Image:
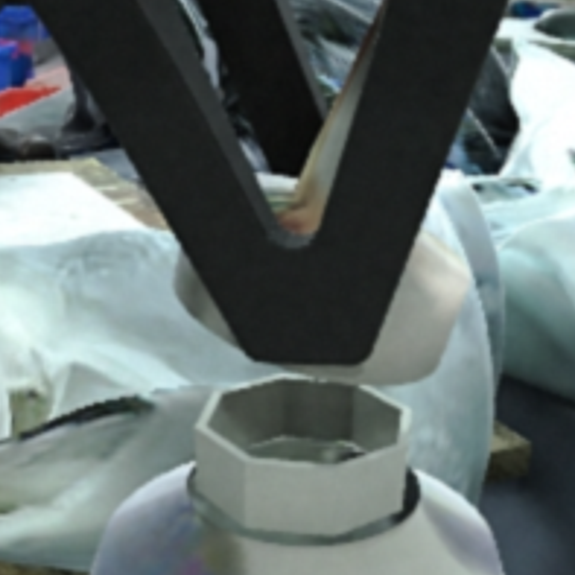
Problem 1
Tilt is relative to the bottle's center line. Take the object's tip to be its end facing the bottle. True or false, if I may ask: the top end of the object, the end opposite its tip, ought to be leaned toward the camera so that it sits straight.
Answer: False

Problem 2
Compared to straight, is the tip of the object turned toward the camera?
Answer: No

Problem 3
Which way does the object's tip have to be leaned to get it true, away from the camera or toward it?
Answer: Toward

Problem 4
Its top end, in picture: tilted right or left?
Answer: right

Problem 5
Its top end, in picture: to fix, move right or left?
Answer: left

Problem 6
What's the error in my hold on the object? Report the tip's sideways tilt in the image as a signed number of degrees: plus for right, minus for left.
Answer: -14°
